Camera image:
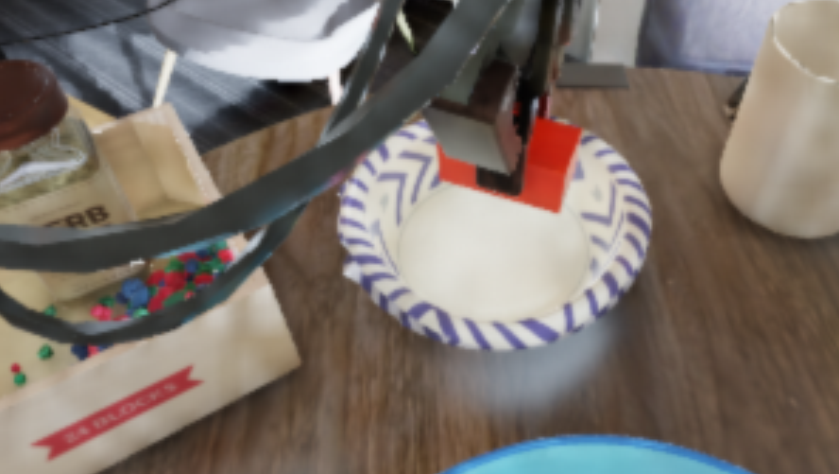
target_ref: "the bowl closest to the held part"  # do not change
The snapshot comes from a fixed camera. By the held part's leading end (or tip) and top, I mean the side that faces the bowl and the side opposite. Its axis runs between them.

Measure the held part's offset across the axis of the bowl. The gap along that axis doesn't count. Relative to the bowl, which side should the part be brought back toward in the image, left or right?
Left
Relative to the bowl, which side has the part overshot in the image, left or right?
Right
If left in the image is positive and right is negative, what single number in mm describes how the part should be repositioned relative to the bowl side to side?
+4.1 mm
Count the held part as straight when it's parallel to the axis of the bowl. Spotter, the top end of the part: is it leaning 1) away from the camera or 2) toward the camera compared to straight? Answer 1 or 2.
2
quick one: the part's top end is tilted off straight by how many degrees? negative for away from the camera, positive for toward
+4°
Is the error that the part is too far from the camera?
Yes
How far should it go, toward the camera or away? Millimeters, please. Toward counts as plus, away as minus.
+9.6 mm
